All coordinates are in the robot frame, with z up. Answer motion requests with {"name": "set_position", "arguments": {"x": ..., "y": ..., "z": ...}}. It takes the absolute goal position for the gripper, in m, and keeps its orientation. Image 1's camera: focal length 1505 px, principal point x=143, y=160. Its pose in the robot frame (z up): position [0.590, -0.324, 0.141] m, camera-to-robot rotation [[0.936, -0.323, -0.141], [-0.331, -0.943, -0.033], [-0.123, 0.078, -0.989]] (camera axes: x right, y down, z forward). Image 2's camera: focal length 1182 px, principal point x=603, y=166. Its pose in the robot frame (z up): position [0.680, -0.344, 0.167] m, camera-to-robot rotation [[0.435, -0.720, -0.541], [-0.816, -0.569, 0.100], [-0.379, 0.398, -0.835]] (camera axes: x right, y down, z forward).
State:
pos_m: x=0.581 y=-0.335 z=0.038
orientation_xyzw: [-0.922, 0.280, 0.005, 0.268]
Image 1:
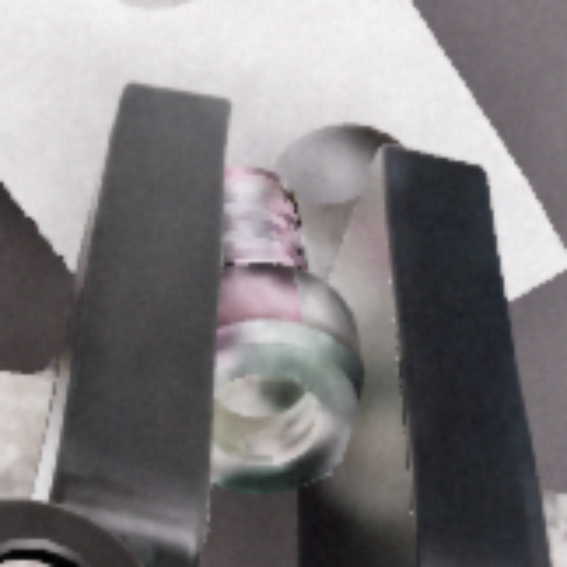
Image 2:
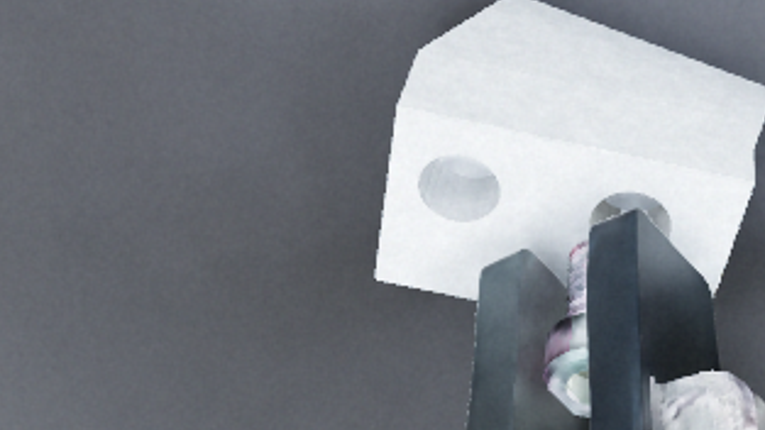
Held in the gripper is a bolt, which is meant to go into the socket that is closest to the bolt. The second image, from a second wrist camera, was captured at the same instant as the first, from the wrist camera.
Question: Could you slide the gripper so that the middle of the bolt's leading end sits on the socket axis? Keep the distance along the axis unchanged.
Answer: {"name": "set_position", "arguments": {"x": 0.588, "y": -0.337, "z": 0.037}}
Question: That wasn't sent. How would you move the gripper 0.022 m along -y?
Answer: {"name": "set_position", "arguments": {"x": 0.581, "y": -0.357, "z": 0.038}}
